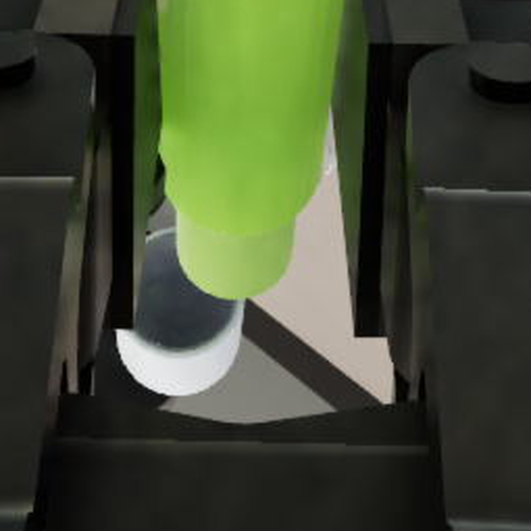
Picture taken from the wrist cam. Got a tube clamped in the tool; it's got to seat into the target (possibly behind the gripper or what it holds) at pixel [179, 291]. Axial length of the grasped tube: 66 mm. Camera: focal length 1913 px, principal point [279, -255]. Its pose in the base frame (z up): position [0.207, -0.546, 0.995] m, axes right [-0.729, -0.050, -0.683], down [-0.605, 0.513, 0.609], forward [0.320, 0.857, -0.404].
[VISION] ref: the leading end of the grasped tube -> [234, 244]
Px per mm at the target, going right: 9.0

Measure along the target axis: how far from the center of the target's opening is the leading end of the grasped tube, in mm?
Hard to tell from nearly end-on: roughly 16 to 39 mm. A side view would help.
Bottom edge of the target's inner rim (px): [177, 349]
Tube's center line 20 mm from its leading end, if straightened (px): [240, 178]

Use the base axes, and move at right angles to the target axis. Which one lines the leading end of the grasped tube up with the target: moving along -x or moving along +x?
+x
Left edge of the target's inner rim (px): [122, 290]
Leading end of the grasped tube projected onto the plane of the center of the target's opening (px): [227, 326]

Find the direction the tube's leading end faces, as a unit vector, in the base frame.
[-0.10, 0.99, 0.10]
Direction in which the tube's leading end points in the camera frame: [-0.04, 0.63, 0.78]
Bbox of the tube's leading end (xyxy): [177, 190, 292, 299]
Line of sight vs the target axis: 15°

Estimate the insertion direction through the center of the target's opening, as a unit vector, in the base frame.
[0.00, 1.00, -0.01]

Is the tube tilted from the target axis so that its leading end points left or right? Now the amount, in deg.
0°

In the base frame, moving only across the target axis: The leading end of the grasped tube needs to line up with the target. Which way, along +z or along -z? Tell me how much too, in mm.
0.9 mm +z

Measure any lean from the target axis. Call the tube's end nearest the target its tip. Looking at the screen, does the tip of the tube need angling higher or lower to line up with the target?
Higher

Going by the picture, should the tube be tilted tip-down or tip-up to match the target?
tip-up

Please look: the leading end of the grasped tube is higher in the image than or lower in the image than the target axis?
Lower
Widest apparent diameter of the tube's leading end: 116 px
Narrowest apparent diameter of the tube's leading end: 108 px
